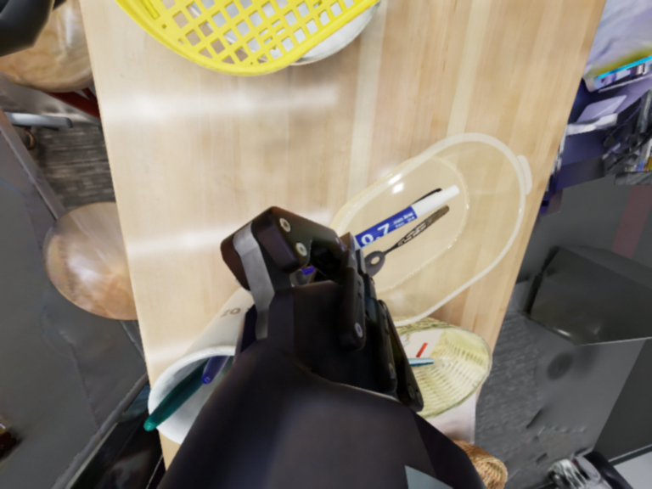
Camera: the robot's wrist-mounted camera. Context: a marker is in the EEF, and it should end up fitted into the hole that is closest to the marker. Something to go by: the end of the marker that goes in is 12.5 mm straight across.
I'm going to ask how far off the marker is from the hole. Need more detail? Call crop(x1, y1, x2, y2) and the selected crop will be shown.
crop(240, 220, 340, 320)
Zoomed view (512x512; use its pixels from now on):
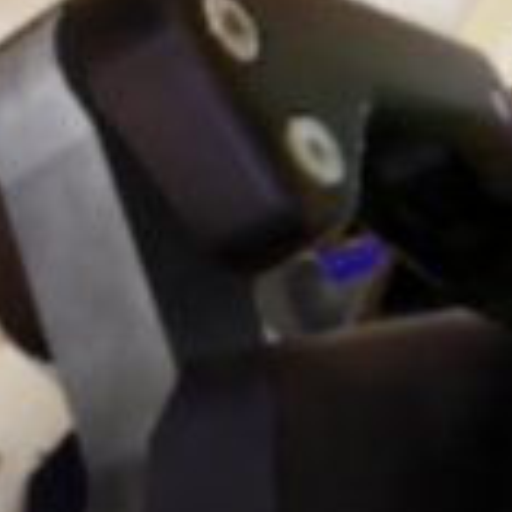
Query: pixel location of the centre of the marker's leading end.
(331, 258)
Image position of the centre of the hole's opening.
(318, 298)
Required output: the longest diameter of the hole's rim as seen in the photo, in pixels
86
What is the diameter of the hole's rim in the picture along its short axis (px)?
46
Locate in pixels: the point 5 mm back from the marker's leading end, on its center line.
(354, 246)
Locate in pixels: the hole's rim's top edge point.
(300, 259)
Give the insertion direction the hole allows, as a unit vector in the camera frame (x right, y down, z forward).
[-0.83, 0.43, 0.36]
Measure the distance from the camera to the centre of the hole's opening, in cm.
18.7 cm
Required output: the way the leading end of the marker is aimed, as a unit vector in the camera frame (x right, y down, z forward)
[-0.83, 0.47, 0.29]
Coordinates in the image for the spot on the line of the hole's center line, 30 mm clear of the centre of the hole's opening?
(454, 234)
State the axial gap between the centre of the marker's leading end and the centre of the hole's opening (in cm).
0.71
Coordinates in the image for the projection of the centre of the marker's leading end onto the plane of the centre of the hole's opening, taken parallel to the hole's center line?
(300, 273)
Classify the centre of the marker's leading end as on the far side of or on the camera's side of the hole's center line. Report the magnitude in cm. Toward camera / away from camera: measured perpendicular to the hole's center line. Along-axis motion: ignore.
0.18 cm to the camera's side
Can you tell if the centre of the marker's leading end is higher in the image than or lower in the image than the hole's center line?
Higher
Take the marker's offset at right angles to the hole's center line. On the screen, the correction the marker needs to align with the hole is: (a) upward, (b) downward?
(b) downward
